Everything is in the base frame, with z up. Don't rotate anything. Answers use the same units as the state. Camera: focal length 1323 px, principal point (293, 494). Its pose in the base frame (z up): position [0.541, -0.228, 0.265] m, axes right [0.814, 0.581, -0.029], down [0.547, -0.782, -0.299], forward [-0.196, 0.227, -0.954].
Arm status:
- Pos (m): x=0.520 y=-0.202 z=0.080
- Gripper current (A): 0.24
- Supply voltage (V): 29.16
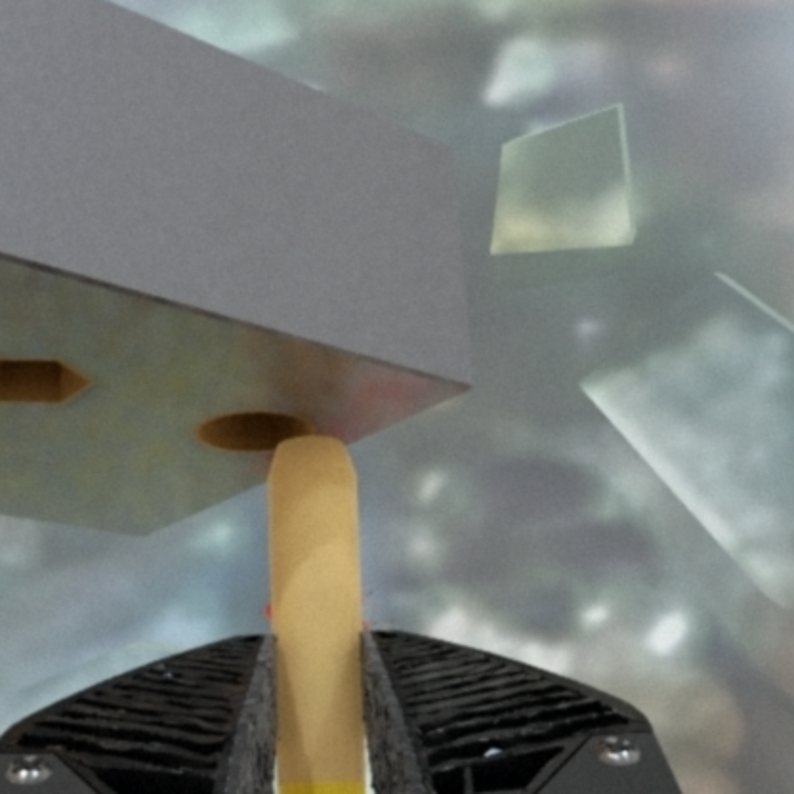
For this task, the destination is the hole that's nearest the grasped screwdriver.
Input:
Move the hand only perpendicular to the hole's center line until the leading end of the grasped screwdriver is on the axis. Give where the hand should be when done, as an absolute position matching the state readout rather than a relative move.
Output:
x=0.513 y=-0.207 z=0.078
